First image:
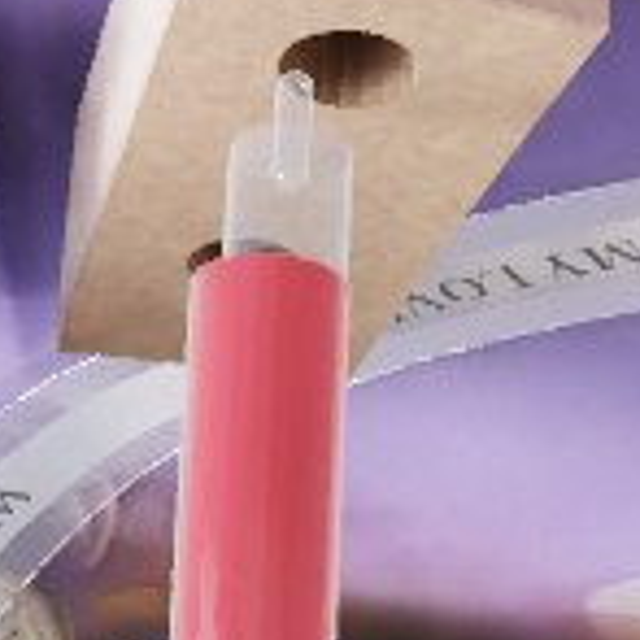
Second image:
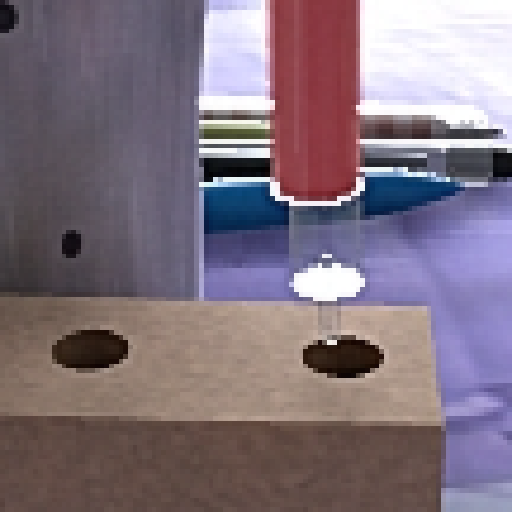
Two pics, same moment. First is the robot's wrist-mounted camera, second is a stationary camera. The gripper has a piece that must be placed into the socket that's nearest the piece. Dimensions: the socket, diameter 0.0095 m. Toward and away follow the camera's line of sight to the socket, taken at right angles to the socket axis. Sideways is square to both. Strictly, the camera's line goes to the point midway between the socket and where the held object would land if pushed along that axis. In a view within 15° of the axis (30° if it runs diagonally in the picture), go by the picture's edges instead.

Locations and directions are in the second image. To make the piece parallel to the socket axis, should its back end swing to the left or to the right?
right
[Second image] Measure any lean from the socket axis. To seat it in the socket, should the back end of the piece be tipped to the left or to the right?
right
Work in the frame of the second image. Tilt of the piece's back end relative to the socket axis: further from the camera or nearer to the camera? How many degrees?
1 degree nearer
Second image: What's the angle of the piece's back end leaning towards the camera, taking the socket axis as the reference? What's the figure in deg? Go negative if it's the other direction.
1
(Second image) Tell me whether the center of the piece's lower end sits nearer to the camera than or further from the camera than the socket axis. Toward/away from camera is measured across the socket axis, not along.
further
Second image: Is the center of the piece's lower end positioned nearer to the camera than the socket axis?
no
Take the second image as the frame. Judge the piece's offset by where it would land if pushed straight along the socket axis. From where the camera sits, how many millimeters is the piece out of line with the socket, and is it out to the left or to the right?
1.4 mm, to the left
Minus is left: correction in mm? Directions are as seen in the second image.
1.4 mm
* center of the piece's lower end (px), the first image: (295, 73)
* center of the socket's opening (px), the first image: (349, 70)
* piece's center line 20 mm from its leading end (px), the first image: (284, 296)
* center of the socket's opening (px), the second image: (343, 356)
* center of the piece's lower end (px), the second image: (331, 340)
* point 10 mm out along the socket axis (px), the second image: (344, 276)
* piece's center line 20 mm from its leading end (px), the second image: (324, 178)
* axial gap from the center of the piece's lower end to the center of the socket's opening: 0.1 mm
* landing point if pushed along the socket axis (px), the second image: (331, 341)
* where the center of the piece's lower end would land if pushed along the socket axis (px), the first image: (296, 72)
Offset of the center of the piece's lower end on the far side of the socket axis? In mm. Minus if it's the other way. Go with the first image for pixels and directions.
0.6
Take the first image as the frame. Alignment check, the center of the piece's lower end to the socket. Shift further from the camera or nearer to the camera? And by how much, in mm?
0.6 mm nearer
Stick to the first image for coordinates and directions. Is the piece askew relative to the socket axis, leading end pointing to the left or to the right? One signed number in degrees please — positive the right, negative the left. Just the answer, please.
0
